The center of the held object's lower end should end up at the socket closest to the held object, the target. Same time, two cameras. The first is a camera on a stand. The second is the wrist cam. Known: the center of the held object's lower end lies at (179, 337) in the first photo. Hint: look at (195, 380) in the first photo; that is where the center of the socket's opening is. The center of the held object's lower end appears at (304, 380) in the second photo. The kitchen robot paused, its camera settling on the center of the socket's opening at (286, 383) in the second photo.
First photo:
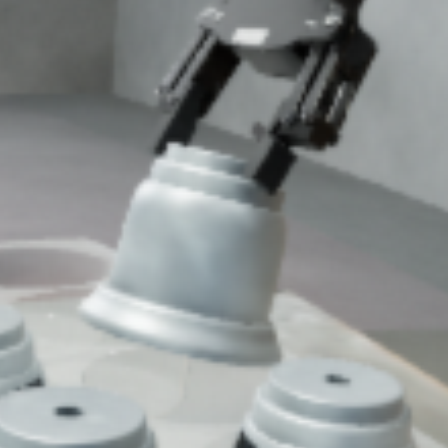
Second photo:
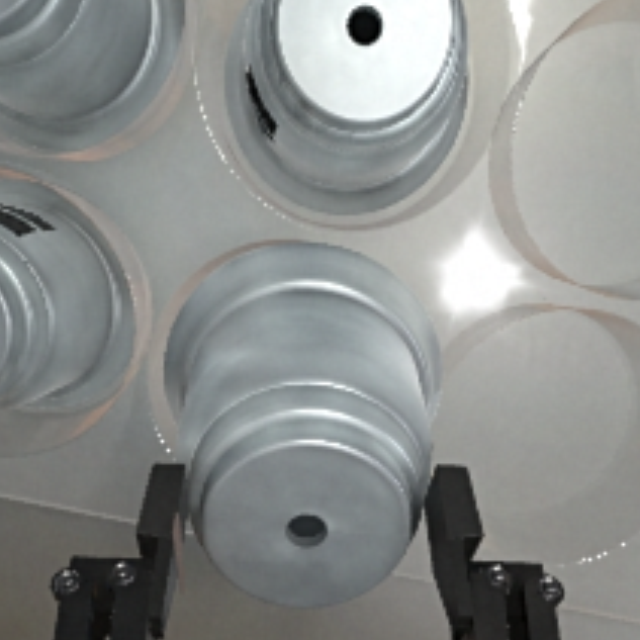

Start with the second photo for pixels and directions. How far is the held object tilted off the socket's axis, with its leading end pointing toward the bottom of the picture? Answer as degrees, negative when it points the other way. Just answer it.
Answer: -13.1
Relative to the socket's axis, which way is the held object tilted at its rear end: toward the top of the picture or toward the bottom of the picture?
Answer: down
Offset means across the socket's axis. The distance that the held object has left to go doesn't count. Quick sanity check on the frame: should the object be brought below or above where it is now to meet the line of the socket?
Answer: Below
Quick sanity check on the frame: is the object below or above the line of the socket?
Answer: Above
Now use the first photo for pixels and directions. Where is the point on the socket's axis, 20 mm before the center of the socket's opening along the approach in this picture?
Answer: (198, 338)
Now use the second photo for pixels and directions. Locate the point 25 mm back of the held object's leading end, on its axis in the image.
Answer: (304, 415)
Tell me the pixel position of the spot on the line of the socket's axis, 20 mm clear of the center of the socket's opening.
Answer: (284, 396)
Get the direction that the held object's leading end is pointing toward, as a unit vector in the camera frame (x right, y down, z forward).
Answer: [-0.03, -0.50, 0.87]
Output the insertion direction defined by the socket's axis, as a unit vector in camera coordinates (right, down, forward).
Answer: [-0.02, -0.29, 0.96]
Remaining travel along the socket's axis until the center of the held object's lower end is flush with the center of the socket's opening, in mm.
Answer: 19.2 mm
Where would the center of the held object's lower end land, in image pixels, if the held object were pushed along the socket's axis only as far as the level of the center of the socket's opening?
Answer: (304, 369)
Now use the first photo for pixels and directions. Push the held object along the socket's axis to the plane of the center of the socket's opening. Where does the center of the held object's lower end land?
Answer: (176, 378)
